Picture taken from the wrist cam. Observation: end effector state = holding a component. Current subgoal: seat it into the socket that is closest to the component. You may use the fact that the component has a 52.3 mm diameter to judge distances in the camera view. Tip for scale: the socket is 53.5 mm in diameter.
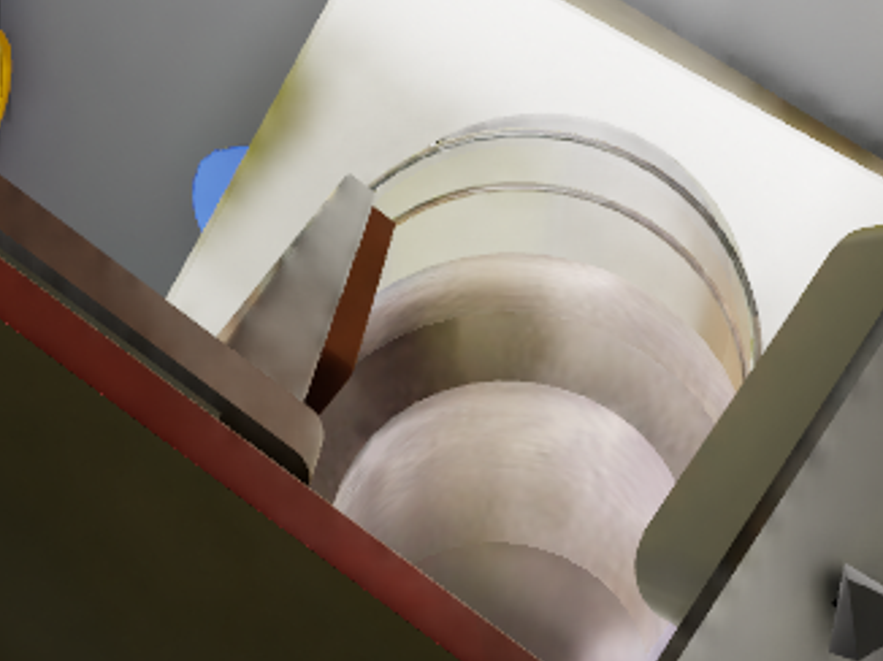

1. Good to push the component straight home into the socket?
Not yet. Tilt the component's back end 6° right and 8° up in the image, pivoting on its leading end. Shift the component 3.8 mm right and 2.2 mm down in the image. Then slide it straight in.
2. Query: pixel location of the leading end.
[525, 353]
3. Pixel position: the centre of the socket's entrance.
[541, 325]
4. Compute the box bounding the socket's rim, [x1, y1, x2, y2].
[327, 113, 752, 533]
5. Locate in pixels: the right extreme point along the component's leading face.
[761, 359]
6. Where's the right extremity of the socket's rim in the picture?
[752, 322]
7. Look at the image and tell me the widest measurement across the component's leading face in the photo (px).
469 px
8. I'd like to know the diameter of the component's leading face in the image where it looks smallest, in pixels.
439 px
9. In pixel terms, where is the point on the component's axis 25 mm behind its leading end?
[518, 446]
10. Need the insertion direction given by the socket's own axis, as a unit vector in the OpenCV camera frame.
[-0.06, -0.09, 0.99]
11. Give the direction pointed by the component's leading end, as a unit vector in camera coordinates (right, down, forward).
[0.05, -0.22, 0.97]
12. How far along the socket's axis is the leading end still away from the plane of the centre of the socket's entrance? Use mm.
Hard to tell when looking along the axis: probably 19 to 42 mm. A look from the side would help.
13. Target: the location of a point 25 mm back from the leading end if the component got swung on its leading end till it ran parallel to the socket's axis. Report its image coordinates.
[545, 413]
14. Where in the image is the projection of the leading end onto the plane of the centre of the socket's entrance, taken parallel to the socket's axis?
[511, 309]
